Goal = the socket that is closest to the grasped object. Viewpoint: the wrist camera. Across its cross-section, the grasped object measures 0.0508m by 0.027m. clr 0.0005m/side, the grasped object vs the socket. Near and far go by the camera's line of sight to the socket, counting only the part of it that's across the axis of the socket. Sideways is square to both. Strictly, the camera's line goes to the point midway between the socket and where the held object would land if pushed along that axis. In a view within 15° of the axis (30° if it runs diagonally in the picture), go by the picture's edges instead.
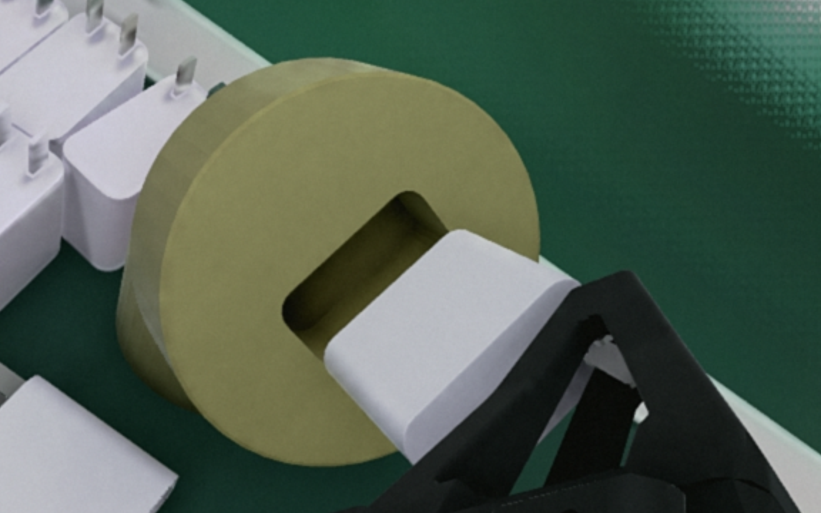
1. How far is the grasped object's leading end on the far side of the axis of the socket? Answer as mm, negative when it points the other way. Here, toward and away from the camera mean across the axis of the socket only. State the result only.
3
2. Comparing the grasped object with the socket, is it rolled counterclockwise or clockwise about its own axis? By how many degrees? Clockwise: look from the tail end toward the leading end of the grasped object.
Clockwise, 0.9°
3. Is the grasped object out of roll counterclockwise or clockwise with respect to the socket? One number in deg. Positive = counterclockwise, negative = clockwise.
-0.9
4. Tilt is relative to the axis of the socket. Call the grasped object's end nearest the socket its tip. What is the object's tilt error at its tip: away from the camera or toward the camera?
The tip is off by 5.1° away from the camera.
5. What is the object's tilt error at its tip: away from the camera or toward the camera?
The tip is off by 5.1° away from the camera.
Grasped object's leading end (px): (419, 321)
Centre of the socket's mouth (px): (371, 277)
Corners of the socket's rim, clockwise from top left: (271, 309), (411, 180), (462, 249), (332, 374)
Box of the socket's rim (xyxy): [271, 180, 462, 374]
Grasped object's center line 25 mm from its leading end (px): (462, 353)
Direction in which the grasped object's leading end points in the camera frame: [-0.45, -0.18, 0.88]
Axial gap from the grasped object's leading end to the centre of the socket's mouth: 28 mm
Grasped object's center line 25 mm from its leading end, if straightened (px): (468, 358)
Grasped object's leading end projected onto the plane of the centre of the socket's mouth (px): (374, 288)
